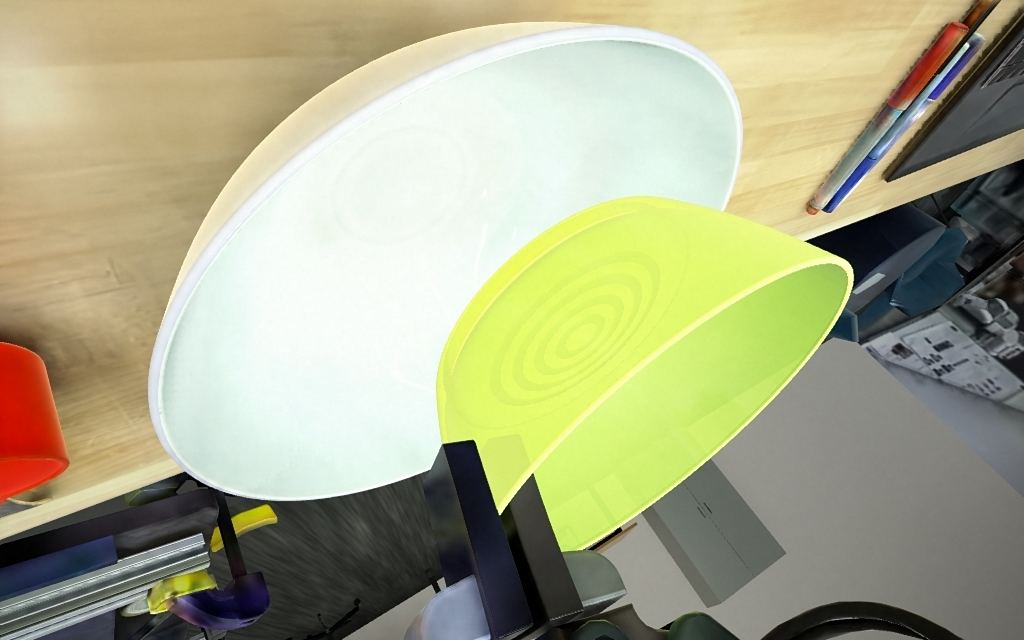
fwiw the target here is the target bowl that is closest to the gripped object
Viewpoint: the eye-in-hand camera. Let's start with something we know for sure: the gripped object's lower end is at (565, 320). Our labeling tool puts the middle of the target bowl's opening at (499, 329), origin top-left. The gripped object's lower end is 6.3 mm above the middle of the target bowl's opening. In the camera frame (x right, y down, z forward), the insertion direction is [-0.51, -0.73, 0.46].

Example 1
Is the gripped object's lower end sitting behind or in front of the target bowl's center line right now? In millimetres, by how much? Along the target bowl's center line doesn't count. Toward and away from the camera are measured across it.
behind, 9.2 mm
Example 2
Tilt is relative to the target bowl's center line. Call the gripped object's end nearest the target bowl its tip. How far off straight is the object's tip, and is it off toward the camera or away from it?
5°, away from the camera
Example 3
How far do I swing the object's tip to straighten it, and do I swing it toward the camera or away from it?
5°, toward the camera
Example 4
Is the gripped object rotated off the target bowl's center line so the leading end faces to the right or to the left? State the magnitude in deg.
left, 3°
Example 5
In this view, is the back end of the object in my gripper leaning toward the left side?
No
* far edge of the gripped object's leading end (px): (594, 369)
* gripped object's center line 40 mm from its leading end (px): (653, 419)
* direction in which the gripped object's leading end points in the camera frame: [-0.53, -0.66, 0.53]
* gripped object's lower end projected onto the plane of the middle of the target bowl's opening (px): (554, 305)
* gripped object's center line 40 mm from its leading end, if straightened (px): (647, 427)
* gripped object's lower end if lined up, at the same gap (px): (510, 344)
